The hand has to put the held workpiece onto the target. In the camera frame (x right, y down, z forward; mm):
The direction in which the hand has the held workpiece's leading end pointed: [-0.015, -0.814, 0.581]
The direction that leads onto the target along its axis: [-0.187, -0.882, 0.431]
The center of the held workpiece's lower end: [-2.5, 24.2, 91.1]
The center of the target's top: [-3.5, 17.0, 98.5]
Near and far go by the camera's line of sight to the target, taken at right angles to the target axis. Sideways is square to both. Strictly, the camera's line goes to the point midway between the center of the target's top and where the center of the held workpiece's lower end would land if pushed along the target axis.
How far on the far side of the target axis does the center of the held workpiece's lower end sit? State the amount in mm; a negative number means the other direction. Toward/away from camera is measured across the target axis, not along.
-4

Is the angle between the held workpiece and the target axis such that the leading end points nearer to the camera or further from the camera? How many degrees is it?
10° further

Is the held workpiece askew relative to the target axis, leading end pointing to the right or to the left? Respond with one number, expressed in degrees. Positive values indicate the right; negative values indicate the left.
+10

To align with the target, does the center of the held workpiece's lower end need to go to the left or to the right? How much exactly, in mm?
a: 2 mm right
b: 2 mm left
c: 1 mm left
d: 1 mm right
d
